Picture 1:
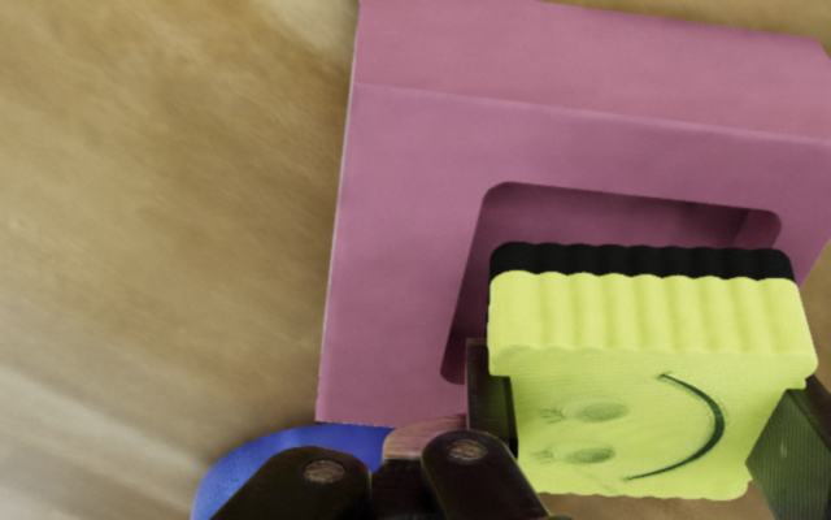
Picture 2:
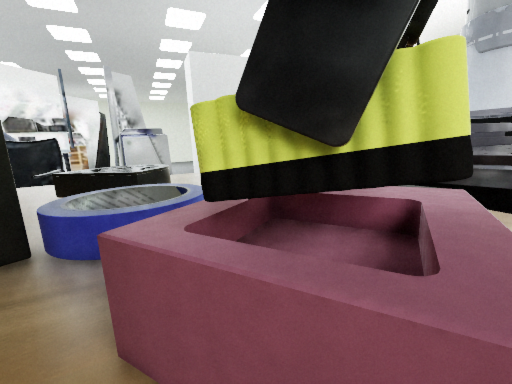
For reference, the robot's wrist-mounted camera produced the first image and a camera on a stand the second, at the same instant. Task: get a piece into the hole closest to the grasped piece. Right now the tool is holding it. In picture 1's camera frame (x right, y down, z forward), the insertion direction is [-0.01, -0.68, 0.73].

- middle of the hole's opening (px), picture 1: (598, 305)
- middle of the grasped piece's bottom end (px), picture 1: (619, 331)
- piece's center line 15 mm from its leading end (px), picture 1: (627, 400)
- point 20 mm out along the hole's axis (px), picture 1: (614, 383)
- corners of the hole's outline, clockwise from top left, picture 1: (487, 178), (791, 212), (685, 404), (436, 382)
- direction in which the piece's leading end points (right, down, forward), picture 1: [0.05, -0.76, 0.64]
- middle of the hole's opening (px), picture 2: (314, 212)
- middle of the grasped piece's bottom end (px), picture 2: (325, 180)
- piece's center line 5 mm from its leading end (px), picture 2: (323, 162)
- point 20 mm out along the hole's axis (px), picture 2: (314, 144)
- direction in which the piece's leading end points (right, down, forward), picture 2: [0.14, 0.99, 0.10]
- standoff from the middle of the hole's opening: 10.1 mm
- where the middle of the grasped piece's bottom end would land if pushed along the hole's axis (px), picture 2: (324, 215)
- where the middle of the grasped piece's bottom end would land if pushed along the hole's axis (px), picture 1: (610, 293)

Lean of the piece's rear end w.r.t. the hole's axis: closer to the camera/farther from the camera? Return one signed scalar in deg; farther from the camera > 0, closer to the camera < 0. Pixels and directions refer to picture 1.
+6

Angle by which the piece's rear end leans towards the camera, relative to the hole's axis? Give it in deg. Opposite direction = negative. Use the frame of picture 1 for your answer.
-6

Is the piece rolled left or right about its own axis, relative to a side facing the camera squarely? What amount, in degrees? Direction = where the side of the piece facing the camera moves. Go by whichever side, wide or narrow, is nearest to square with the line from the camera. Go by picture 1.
12° right

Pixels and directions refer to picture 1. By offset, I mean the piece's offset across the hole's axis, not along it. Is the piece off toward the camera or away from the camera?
toward the camera

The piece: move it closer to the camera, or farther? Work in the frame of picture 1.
Farther

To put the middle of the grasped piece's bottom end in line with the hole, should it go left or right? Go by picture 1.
left

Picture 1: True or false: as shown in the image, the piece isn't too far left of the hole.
True

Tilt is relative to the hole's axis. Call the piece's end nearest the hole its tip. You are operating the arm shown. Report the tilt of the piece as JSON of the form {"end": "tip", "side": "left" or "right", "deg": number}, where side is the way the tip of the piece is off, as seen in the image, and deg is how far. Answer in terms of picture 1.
{"end": "tip", "side": "right", "deg": 5}

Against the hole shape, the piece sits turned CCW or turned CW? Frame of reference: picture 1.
CCW

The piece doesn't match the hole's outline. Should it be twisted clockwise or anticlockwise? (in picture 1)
clockwise

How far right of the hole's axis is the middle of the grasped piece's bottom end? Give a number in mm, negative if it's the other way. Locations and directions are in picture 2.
+2.9

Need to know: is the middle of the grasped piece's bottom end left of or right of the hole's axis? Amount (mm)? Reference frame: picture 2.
2.9 mm right

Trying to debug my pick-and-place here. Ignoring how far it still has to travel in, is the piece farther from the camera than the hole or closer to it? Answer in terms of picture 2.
Closer

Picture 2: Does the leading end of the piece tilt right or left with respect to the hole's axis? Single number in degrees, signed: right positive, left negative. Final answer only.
+7

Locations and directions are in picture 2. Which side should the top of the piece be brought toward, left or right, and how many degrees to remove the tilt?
Right, 7°

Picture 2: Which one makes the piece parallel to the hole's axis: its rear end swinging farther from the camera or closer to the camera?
closer
